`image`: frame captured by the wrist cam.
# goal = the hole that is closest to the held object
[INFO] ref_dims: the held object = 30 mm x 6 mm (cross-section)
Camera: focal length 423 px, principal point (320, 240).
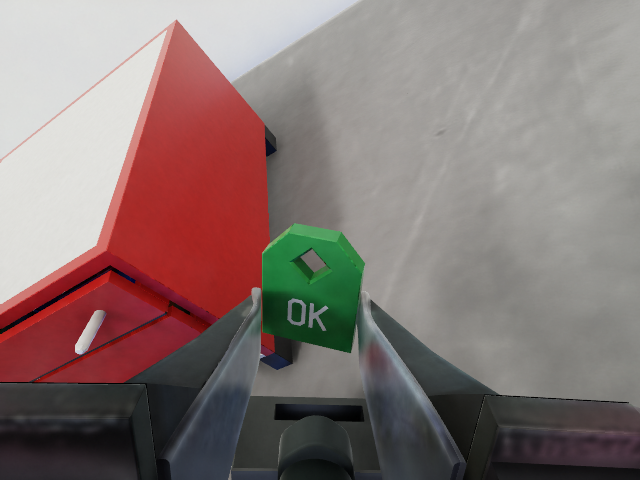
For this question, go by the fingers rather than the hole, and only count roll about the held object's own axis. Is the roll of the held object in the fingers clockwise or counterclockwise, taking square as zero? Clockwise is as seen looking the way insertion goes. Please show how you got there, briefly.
Across its leading end, its midline runs from (265, 327) to (352, 347)
Square in the fingers, that would run from (262, 335) to (353, 338)
So it's rolled about 15° clockwise
So: clockwise
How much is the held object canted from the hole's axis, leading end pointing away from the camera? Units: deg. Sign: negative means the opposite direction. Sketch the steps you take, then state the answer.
If it were straight, the held object would be seen about 51° from end-on
It's seen about 47° from end-on
Its rear end leans 51 - 47 = 4° toward the camera, so its leading end points away from the camera
So: +4
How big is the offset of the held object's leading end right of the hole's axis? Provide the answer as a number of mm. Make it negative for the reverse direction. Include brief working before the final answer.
Leading end at (308, 337), hole at (319, 412)
Gap along the axis ≈ 28.2 mm
Pushed straight in, it lands at (304, 399)
Its miss has a component of 15.6 px left
Scale that way ≈ 2.83 px/mm
Offset = 15.6 / 2.83 = 5.5 mm
So: -5.5
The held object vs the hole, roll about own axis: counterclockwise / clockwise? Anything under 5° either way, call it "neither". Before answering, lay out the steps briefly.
Across its leading end, its midline runs from (265, 327) to (352, 347)
Matched to the hole, that would run from (262, 335) to (353, 338)
So it's rolled about 16° clockwise
So: clockwise
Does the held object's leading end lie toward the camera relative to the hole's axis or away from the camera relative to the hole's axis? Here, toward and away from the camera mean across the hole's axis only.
away
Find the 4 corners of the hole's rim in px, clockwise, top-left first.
(275, 403), (362, 405), (364, 421), (273, 419)
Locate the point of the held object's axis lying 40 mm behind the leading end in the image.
(315, 231)
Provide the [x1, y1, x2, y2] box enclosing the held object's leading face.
[262, 321, 354, 354]
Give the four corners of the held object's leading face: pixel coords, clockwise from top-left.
(268, 321), (354, 341), (350, 354), (262, 332)
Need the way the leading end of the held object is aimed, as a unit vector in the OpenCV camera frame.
[-0.06, 0.86, 0.51]
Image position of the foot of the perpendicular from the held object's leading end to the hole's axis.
(324, 348)
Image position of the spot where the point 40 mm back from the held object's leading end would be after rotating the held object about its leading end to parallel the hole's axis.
(314, 226)
